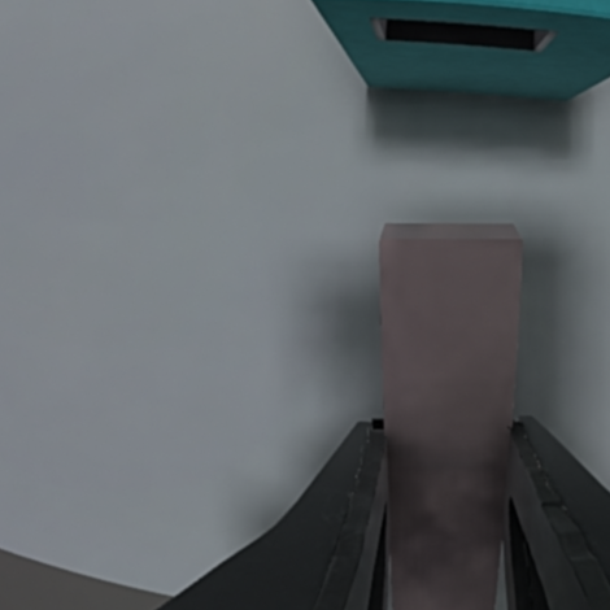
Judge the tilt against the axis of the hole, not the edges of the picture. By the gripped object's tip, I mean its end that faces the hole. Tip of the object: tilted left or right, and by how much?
Left by 3.1°

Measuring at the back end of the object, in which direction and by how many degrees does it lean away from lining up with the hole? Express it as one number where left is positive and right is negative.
-3.1°

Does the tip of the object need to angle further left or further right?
Further right

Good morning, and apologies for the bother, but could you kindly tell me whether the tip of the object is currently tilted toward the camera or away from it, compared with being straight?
Toward

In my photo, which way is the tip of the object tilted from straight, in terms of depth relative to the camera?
Toward the camera
